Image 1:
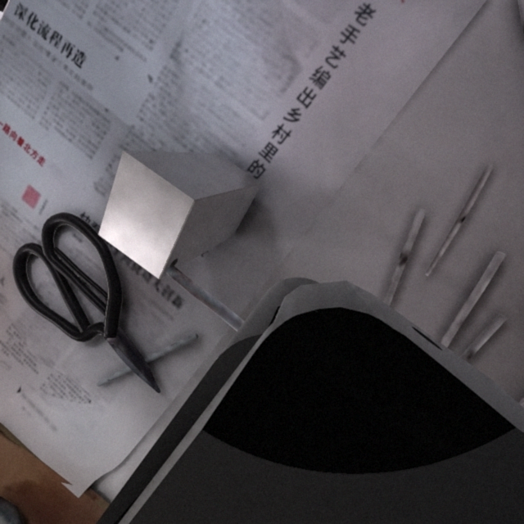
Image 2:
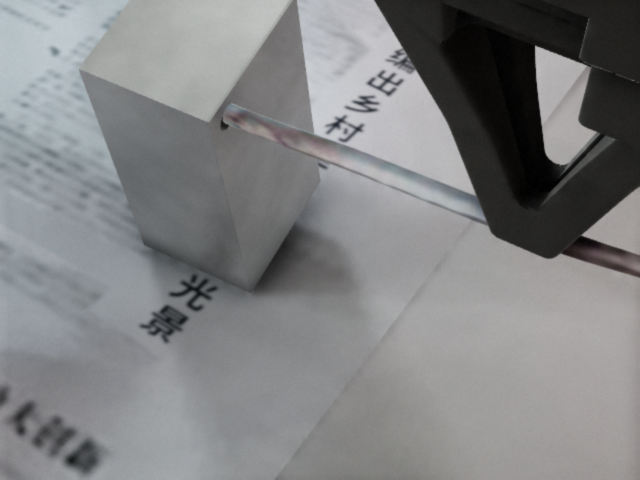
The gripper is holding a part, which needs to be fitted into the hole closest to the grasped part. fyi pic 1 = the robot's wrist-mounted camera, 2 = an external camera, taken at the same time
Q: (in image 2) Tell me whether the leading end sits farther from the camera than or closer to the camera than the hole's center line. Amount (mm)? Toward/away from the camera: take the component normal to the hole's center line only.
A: closer, 3.9 mm
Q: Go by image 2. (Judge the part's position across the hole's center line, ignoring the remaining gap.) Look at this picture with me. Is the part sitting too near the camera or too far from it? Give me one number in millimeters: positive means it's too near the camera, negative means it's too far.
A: +3.9 mm
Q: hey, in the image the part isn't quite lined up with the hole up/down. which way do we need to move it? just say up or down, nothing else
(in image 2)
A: down
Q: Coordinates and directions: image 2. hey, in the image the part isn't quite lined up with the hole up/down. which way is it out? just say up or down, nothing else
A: up
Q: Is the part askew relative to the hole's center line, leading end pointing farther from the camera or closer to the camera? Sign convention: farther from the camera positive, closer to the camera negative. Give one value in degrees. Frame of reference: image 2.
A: 3
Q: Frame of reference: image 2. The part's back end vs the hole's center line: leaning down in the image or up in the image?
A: up
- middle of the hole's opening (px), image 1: [173, 263]
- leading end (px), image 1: [170, 269]
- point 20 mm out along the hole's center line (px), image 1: [208, 288]
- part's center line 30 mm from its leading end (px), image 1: [222, 310]
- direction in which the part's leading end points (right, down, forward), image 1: [-0.80, -0.59, 0.13]
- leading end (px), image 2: [227, 113]
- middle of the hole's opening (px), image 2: [227, 119]
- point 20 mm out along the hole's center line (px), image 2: [302, 150]
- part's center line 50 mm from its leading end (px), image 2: [426, 186]
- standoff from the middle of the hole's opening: 1.3 mm
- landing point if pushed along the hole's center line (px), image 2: [223, 111]
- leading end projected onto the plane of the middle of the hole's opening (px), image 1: [167, 267]
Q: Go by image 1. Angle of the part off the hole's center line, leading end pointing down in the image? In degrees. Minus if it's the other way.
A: -2
